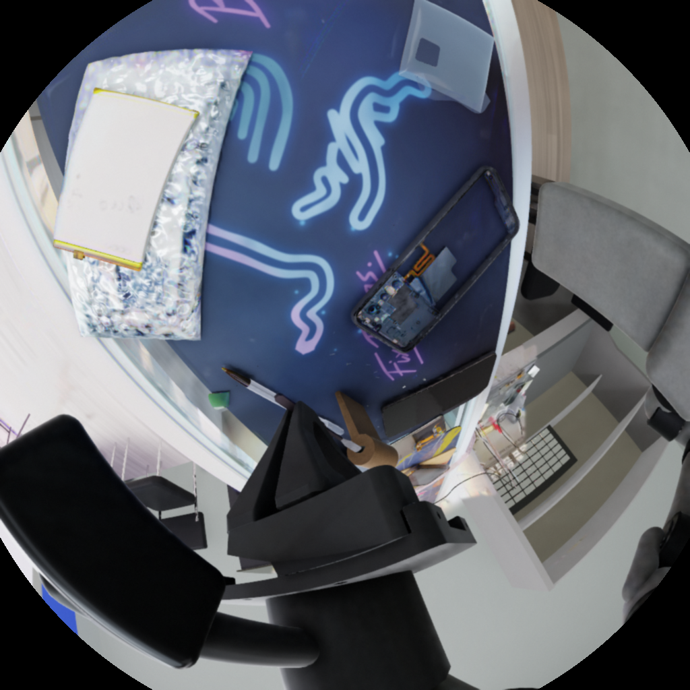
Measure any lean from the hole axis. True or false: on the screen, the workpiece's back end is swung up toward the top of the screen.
True

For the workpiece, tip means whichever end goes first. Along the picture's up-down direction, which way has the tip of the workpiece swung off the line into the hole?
Downward

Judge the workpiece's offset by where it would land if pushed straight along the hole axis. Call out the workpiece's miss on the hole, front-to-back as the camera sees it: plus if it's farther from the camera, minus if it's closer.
-5.6 mm

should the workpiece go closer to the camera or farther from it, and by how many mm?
farther from the camera, 5.6 mm
